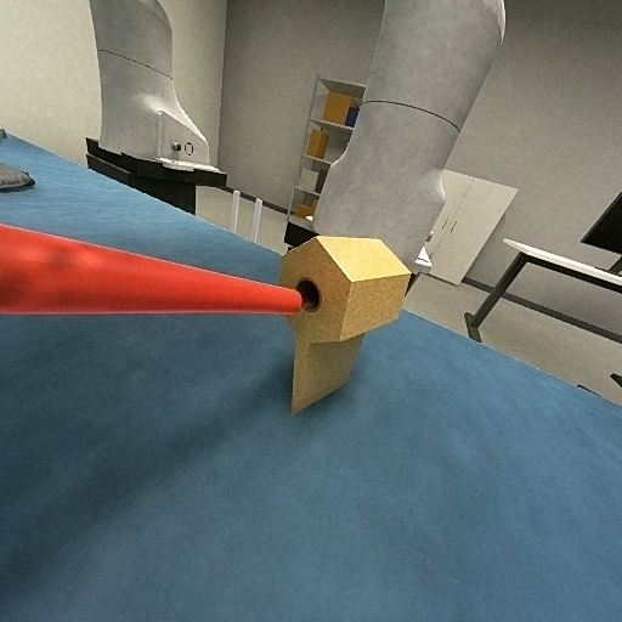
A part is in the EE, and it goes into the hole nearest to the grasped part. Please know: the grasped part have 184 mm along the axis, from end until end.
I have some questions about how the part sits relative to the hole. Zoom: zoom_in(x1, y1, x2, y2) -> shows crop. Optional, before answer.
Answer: zoom_in(160, 220, 350, 410)
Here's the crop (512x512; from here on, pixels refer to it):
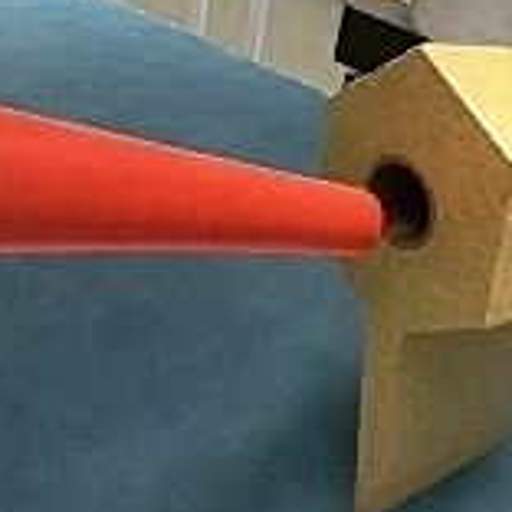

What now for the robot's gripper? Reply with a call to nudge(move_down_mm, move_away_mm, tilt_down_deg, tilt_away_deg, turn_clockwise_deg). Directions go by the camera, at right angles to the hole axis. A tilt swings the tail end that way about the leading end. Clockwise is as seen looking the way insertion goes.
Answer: nudge(-1.5, -1.0, 12, 10, 0)
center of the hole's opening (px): (398, 202)
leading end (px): (358, 222)
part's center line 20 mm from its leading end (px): (219, 205)
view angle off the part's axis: 43°
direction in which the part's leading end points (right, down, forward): [0.62, 0.06, 0.78]
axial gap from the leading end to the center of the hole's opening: 6 mm
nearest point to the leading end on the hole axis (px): (361, 209)
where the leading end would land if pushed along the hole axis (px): (395, 215)
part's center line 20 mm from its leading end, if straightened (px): (205, 251)
